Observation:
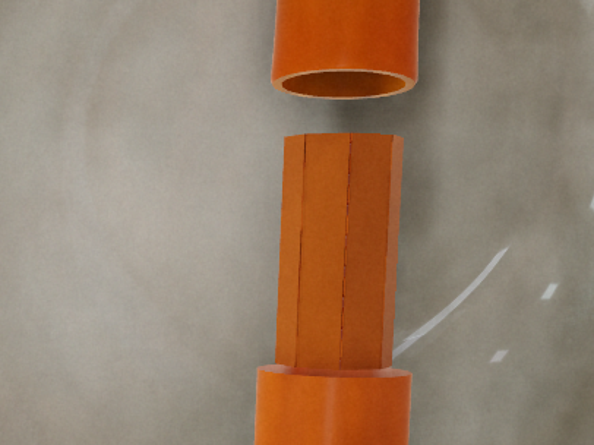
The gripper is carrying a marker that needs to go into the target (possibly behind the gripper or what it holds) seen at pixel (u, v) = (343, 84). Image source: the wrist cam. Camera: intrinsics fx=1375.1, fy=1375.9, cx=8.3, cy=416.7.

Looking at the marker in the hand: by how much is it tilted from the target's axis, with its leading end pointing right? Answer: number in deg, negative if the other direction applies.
-0.4
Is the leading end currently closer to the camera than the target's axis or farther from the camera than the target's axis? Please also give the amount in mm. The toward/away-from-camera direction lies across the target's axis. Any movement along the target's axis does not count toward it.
closer, 11 mm
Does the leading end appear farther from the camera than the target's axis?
no
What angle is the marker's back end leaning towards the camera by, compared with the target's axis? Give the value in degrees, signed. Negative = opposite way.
-6.0
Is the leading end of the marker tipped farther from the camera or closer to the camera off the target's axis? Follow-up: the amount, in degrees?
closer, 6.0 degrees
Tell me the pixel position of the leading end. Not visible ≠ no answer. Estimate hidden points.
x=343, y=137
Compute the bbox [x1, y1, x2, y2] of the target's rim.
[282, 71, 406, 97]
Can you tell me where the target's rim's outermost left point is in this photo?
x=281, y=84
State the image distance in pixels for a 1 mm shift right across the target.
8.3
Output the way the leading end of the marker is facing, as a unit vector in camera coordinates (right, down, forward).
[0.02, -0.99, -0.13]
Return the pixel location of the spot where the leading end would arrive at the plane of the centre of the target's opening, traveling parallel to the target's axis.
x=347, y=64
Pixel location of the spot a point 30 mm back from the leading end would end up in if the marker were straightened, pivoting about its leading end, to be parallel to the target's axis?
x=329, y=396
